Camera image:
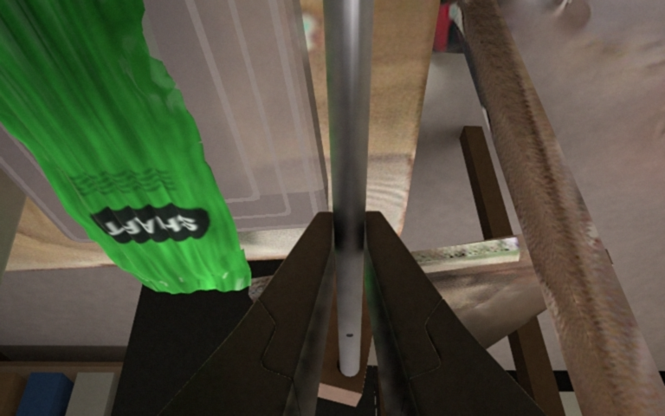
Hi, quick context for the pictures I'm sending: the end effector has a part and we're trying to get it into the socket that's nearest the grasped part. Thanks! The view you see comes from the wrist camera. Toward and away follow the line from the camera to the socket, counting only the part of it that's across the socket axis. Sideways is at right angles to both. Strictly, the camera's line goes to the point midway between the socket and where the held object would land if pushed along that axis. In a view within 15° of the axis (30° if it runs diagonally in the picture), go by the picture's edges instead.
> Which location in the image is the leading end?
(349, 367)
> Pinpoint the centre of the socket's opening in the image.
(347, 364)
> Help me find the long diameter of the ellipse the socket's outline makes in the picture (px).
22
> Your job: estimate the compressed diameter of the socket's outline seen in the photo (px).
21
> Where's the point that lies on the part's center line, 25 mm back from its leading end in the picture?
(349, 342)
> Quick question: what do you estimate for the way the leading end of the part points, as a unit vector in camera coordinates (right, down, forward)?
[0.03, 0.61, 0.79]
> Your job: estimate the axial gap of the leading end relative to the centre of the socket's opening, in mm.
8
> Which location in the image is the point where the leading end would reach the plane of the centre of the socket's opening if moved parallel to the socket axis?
(346, 374)
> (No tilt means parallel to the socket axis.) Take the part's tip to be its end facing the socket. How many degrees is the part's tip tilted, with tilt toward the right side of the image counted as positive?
7.6°
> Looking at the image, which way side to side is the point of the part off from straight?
Right
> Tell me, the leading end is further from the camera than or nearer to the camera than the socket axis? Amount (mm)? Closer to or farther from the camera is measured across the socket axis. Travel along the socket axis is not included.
4 mm nearer
